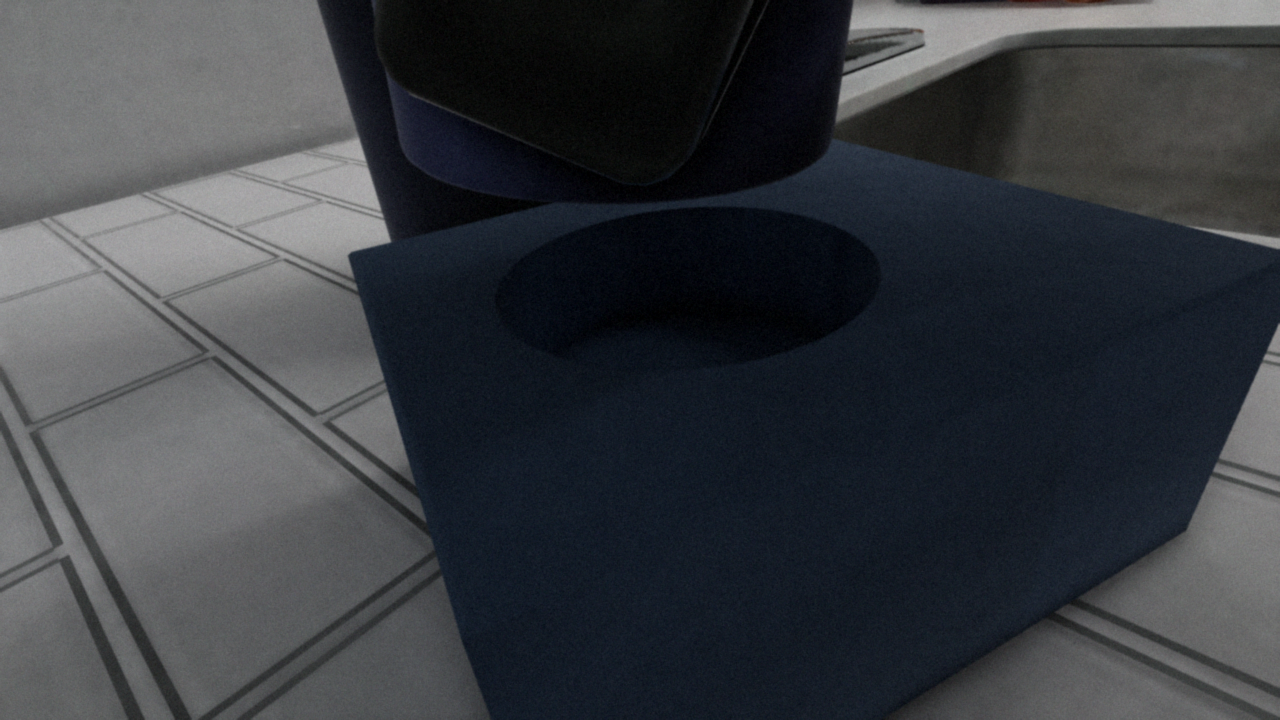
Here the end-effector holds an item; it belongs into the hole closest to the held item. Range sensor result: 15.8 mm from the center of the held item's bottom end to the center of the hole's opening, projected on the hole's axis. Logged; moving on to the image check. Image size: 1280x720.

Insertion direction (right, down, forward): [0.10, 0.85, 0.52]
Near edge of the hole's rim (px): (699, 368)
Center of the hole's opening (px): (682, 269)
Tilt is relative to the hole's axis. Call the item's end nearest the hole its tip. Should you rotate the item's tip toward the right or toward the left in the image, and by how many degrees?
Toward the right, 5°
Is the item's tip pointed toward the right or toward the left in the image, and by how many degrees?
Toward the left, 5°
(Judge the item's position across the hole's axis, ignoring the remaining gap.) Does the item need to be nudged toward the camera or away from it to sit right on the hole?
Away from it
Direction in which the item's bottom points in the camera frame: [0.01, 0.84, 0.54]
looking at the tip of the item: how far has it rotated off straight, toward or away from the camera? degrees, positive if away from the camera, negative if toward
+2°
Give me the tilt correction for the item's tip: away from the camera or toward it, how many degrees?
Toward the camera, 2°
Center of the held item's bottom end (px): (618, 136)
